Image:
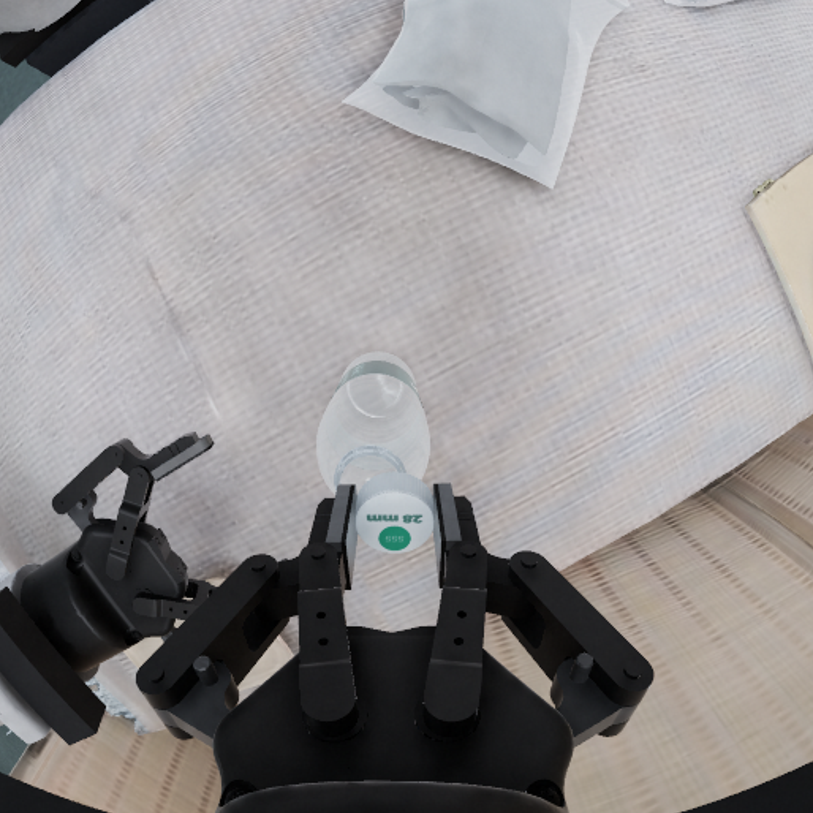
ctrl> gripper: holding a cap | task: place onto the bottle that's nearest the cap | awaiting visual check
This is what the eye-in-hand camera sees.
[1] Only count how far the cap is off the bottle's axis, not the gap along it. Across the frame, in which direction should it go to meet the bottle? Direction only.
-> left
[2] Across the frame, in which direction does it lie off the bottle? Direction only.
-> right
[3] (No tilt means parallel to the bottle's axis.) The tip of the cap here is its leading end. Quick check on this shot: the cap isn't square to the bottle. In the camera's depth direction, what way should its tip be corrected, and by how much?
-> Away from the camera, 12°
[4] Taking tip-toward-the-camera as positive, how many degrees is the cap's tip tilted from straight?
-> 12 degrees
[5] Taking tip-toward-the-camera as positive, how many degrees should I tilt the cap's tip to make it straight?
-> -12 degrees
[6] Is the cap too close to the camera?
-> No.
